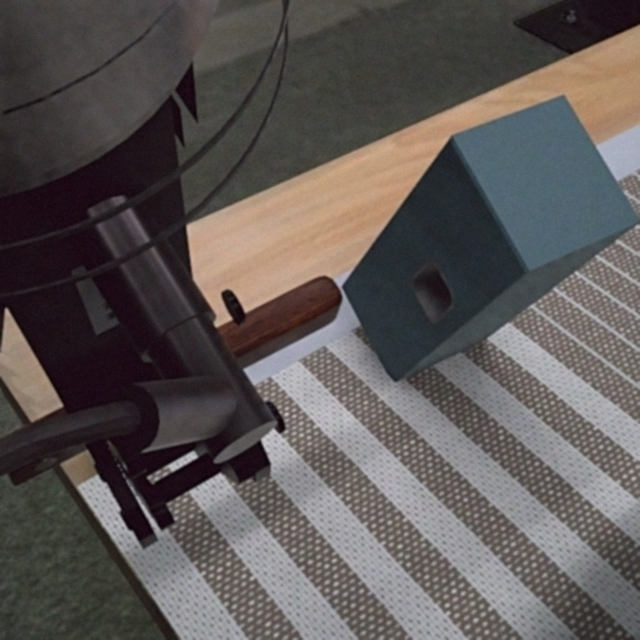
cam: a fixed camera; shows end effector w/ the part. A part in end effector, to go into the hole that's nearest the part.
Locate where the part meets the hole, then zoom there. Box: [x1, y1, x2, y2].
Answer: [170, 180, 510, 520]
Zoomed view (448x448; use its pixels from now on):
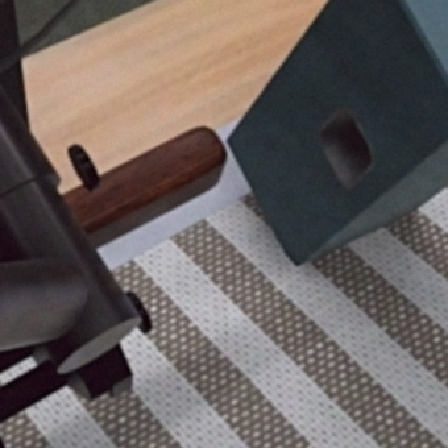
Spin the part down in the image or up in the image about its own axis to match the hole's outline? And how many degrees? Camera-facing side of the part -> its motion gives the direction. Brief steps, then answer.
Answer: Across its leading end, its midline runs from (206, 135) to (229, 167)
Matched to the hole, that would run from (207, 133) to (228, 168)
So it's rolled about 9° up in the image
So: 9° down
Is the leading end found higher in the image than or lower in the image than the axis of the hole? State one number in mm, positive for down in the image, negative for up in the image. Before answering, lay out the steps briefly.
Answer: Leading end at (217, 151), hole at (345, 147)
Gap along the axis ≈ 26.8 mm
Pushed straight in, it lands at (326, 106)
Its miss has a component of 45.7 px up in the image
Scale that way ≈ 4.75 px/mm
Offset = 45.7 / 4.75 = 9.6 mm
So: -9.6
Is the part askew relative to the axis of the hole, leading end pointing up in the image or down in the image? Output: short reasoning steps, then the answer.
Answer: Leading end at (217, 151)
30 mm back along its center line: (90, 216)
If it were straight, that would be at (86, 205)
The difference has a component of 11.1 px down in the image
At about 5.14 px/mm, that's 11.1 / 5.14 = 2.2 mm
Its back end leans asin(2.2 / 30) = 4° that way, so its leading end points up in the image
So: up
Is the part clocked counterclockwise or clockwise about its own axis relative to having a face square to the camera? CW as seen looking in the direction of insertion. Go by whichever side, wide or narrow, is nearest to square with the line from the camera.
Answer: counterclockwise
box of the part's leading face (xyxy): [202, 123, 233, 178]
